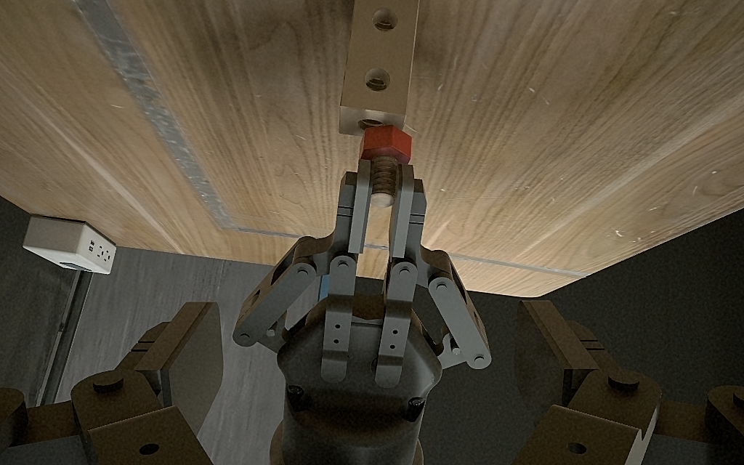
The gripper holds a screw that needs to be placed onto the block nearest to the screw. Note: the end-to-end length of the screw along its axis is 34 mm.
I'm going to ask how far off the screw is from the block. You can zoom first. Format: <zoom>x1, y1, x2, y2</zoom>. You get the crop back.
<zoom>310, 60, 490, 240</zoom>
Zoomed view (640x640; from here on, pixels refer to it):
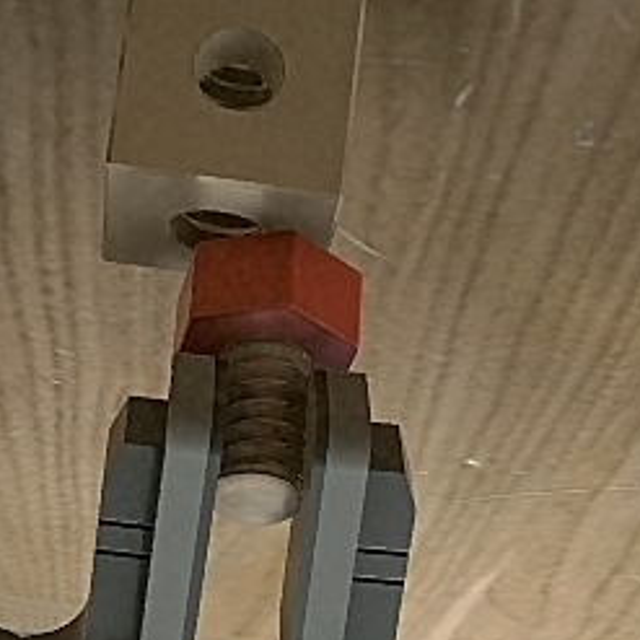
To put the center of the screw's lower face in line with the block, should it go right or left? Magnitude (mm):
7.6 mm left
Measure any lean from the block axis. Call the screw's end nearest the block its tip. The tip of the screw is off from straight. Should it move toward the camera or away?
toward
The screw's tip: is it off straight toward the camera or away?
Away, by 14°.
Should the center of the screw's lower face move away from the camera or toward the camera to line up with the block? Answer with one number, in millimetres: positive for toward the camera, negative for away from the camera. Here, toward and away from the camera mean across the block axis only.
4.9
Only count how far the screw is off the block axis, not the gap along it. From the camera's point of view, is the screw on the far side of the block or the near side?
The far side
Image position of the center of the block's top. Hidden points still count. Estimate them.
(216, 232)
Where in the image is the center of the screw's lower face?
(269, 284)
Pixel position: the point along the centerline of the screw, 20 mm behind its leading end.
(260, 412)
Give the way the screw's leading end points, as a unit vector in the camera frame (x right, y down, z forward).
[0.07, -0.88, 0.47]
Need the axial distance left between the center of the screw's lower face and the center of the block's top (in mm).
4.2
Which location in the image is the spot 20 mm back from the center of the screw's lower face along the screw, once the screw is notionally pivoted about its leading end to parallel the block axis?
(253, 428)
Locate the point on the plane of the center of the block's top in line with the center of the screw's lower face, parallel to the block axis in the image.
(272, 255)
